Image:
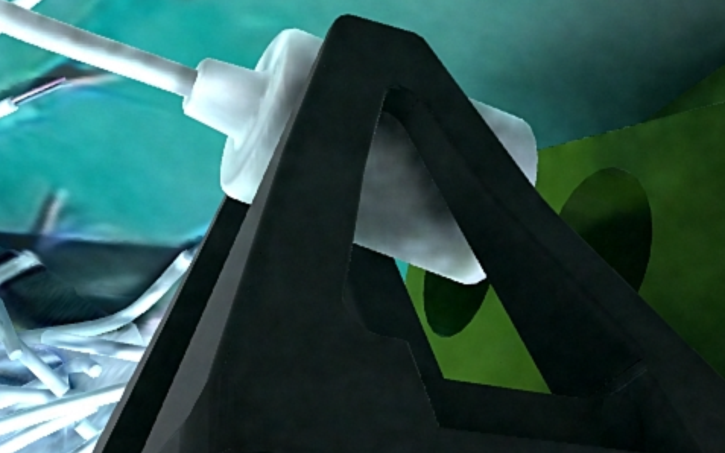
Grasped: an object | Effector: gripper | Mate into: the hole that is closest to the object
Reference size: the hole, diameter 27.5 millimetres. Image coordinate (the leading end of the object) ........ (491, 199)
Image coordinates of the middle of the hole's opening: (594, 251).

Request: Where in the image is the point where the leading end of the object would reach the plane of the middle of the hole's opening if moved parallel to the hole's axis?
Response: (588, 233)
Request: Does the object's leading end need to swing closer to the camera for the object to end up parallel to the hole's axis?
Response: No
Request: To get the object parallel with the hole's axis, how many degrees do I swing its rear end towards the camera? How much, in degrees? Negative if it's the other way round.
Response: 4
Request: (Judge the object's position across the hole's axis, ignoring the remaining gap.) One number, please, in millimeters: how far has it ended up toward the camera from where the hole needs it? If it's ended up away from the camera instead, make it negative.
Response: -3.2 mm
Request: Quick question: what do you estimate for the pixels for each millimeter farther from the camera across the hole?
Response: 3.7
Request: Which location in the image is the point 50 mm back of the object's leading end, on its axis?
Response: (195, 85)
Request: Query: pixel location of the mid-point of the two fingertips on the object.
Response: (337, 84)
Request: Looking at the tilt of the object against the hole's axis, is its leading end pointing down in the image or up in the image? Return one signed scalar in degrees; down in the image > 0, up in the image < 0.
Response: 2
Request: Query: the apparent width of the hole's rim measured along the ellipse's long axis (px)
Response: 178 px
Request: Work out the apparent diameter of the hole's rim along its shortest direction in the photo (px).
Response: 101 px
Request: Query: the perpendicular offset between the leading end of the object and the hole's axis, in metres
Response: 0.0039 m
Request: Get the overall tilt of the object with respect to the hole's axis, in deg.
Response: 4 degrees
